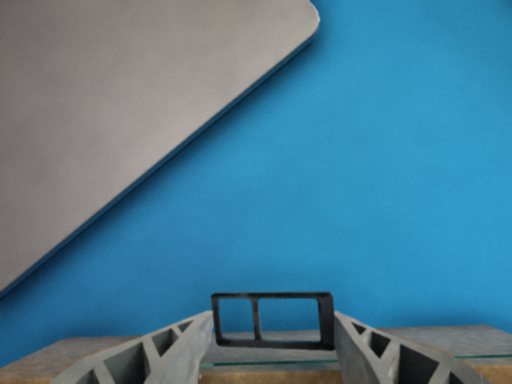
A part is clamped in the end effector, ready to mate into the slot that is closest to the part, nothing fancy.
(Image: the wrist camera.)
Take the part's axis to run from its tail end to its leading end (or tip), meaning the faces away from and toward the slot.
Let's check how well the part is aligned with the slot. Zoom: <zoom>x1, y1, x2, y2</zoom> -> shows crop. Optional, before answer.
<zoom>150, 144, 390, 384</zoom>
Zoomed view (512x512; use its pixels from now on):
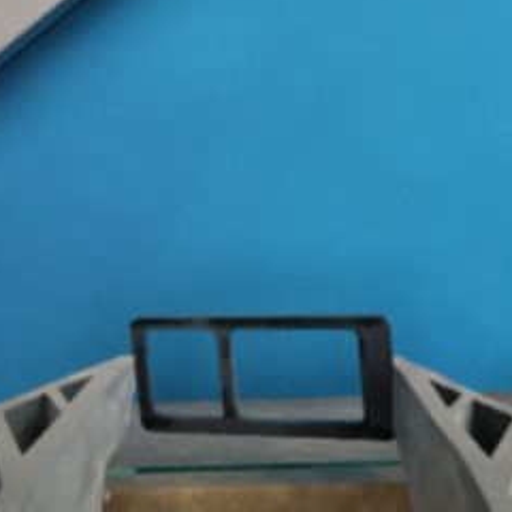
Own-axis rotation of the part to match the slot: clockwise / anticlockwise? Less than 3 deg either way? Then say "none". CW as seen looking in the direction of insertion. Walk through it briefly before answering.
Across its leading end, its midline runs from (143, 429) to (398, 439)
Matched to the slot, that would run from (138, 438) to (396, 429)
So it's rolled about 11° clockwise
Final answer: Anticlockwise
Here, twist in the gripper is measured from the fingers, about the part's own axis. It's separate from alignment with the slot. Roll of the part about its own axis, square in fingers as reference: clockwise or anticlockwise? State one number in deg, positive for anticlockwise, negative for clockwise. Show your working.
Across its leading end, its midline runs from (143, 429) to (398, 439)
Square in the fingers, that would run from (138, 437) to (397, 430)
So it's rolled about 9° clockwise
Final answer: -9
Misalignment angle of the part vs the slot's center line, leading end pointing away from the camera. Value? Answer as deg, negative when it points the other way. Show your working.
Leading end at (267, 434)
10 mm back along its center line: (263, 350)
If it were straight, that would be at (263, 347)
The difference has a component of 2.0 px nearer to the camera
At about 1.22 px/mm, that's 2.0 / 1.22 = 1.6 mm
Its tail end leans asin(1.6 / 10) = 9° that way, so its leading end points further from the camera
Final answer: 9
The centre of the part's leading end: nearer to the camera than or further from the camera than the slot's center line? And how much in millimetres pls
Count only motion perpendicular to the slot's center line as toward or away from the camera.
Nearer, 2.6 mm
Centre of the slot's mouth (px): (268, 466)
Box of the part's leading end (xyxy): [141, 427, 398, 441]
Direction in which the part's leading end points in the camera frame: [0.05, 1.00, 0.06]
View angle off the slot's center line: 76 deg
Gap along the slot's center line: 4.4 mm
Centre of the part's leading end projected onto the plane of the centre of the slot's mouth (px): (268, 472)
